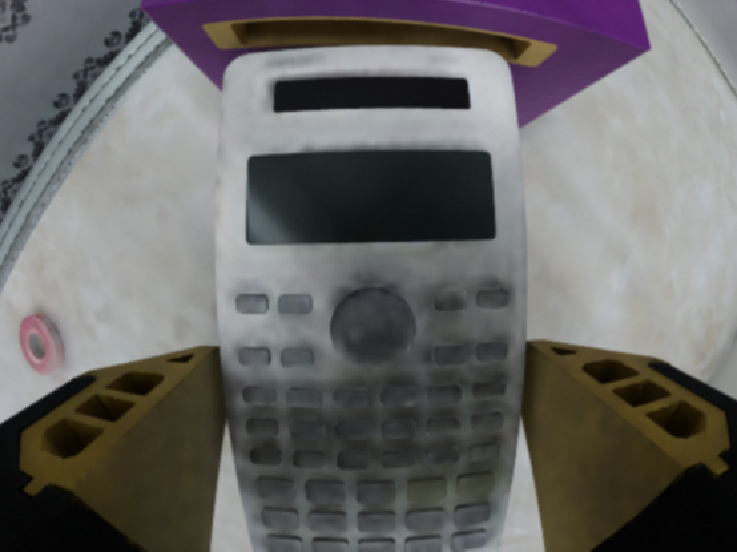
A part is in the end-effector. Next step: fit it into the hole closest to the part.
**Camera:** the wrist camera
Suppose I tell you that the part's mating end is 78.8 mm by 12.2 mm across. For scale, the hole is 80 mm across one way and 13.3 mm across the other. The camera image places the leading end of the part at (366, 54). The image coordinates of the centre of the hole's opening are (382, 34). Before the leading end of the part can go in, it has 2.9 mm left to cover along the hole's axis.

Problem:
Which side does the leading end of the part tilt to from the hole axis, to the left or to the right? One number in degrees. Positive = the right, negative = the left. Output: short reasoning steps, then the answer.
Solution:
Leading end at (366, 54)
50 mm back along its center line: (371, 233)
If it were straight, that would be at (359, 233)
The difference has a component of 12.0 px to the right
At about 3.96 px/mm, that's 12.0 / 3.96 = 3.0 mm
Its rear end leans asin(3.0 / 50) = 3° that way, so its leading end points to the left
Final answer: -3
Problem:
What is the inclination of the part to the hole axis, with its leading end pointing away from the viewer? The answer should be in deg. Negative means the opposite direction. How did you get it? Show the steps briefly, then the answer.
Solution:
If it were straight, the part would be seen about 63° from end-on
It's seen about 58° from end-on
Its rear end leans 63 - 58 = 5° toward the viewer, so its leading end points away from the viewer
Final answer: 5
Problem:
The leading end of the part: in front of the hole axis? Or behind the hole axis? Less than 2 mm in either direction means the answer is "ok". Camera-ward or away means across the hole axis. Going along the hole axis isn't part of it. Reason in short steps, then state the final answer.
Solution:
Leading end at (366, 54), hole at (382, 34)
Gap along the axis ≈ 2.9 mm
Pushed straight in, it lands at (367, 45)
Its miss has a component of 12.3 px away from the viewer
Scale that way ≈ 1.72 px/mm
Offset = 12.3 / 1.72 = 7.2 mm
Final answer: Behind
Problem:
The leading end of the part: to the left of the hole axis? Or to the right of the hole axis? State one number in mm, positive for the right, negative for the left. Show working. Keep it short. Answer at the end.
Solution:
Leading end at (366, 54), hole at (382, 34)
Gap along the axis ≈ 2.9 mm
Pushed straight in, it lands at (367, 45)
Its miss has a component of 14.9 px to the left
Scale that way ≈ 3.67 px/mm
Offset = 14.9 / 3.67 = 4.1 mm
Final answer: -4.1
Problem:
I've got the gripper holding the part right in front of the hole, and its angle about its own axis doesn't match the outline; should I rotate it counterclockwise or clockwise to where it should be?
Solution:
Rotate it 2° clockwise.
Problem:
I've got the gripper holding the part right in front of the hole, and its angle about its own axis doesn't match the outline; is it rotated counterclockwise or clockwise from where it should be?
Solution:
It's rotated 2° counterclockwise from where it should be.
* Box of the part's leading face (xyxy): [233, 48, 499, 73]
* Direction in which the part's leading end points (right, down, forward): [-0.02, -1.00, 0.08]
